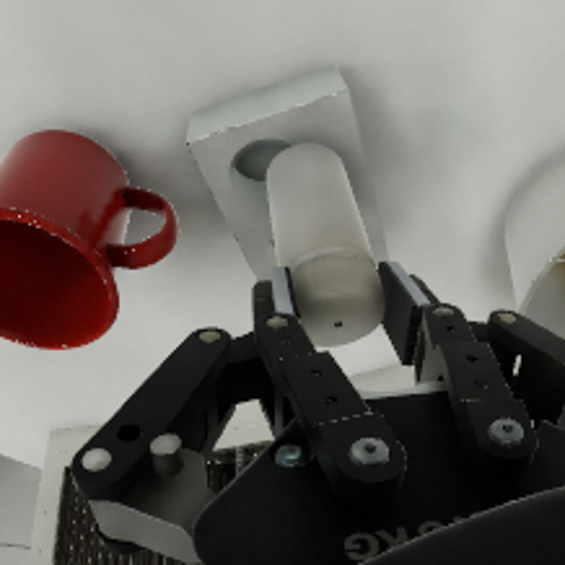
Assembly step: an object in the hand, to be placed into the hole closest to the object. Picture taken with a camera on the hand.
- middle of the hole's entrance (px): (268, 173)
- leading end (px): (304, 173)
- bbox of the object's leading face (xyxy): [266, 141, 341, 201]
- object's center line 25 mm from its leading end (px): (312, 207)
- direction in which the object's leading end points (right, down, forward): [-0.06, -0.71, 0.70]
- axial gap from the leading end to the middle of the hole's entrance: 0.17 cm
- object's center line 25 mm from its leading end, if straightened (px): (311, 204)
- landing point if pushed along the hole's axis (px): (303, 171)
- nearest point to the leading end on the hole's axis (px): (268, 175)
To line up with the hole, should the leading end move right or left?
left
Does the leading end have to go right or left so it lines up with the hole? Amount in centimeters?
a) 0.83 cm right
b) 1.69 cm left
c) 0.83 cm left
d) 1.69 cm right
b
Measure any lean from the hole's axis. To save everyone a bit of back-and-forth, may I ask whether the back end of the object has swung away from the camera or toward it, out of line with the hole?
Away
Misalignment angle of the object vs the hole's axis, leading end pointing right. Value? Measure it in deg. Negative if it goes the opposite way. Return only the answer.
-0.4
